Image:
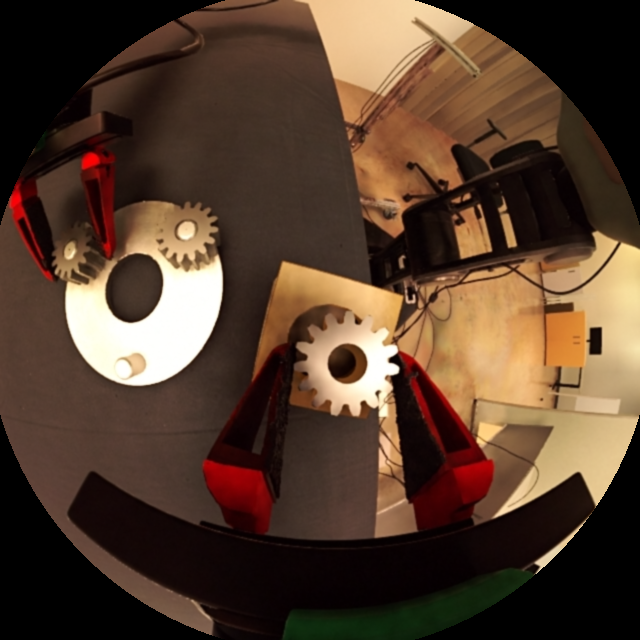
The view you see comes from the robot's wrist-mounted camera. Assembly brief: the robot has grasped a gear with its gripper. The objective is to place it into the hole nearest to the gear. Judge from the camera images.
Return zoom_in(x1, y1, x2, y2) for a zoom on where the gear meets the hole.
zoom_in(230, 260, 430, 460)
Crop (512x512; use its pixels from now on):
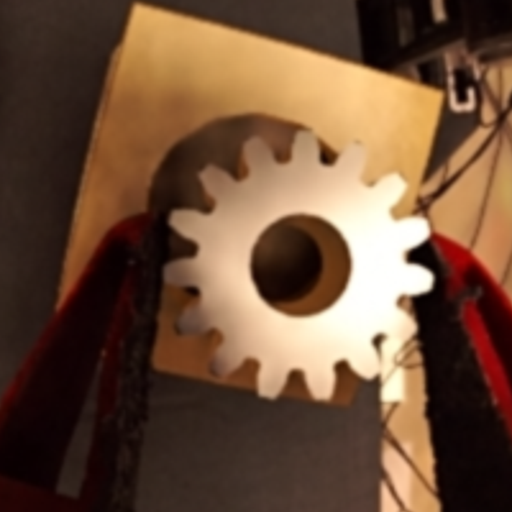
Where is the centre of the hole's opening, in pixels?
(252, 224)
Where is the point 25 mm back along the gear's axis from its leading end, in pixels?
(301, 265)
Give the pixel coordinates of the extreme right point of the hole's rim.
(359, 221)
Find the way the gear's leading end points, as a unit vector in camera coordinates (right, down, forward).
[-0.02, 0.18, 0.98]
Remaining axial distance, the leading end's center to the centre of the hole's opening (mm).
Can't tell exactly when looking along the axis: roughly 3 to 16 mm. A side view would help.
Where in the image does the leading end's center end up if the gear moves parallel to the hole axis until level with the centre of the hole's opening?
(279, 257)
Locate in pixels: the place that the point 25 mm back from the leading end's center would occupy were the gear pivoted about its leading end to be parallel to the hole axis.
(310, 302)
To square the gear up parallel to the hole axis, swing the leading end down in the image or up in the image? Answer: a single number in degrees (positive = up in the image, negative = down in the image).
13
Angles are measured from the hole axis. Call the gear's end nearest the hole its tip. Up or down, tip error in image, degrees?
Down 13°
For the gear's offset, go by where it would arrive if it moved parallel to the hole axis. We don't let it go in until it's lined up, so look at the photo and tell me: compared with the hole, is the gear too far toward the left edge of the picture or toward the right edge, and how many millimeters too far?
Toward the right edge, 5.5 mm
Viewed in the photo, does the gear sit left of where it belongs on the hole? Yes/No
No
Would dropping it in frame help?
No
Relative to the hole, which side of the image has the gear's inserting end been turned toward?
Right
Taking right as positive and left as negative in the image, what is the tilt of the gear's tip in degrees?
3°
